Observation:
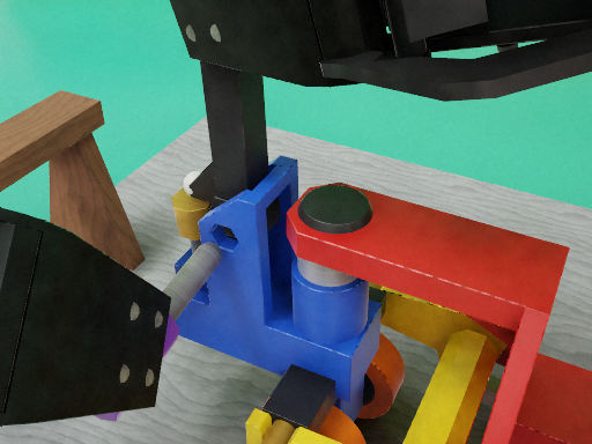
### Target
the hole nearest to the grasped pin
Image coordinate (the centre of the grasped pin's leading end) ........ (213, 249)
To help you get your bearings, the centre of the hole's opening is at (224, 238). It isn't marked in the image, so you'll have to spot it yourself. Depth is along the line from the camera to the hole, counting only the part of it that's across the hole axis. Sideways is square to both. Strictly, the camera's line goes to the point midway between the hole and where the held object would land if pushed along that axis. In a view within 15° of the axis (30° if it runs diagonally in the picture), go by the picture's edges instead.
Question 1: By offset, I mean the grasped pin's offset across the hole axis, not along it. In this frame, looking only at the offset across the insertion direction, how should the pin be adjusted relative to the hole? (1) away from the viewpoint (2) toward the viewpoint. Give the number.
2
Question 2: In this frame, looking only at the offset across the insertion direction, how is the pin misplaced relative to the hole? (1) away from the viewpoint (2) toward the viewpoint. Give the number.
1
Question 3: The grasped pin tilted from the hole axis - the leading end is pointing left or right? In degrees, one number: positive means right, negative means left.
-4
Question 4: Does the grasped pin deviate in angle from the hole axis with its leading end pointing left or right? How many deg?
4 deg left
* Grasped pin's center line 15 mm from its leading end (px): (187, 282)
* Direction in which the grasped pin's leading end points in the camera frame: [0.43, -0.61, 0.66]
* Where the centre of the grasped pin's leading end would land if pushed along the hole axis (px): (216, 246)
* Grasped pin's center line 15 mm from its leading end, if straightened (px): (185, 280)
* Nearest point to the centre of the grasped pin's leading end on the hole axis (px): (221, 240)
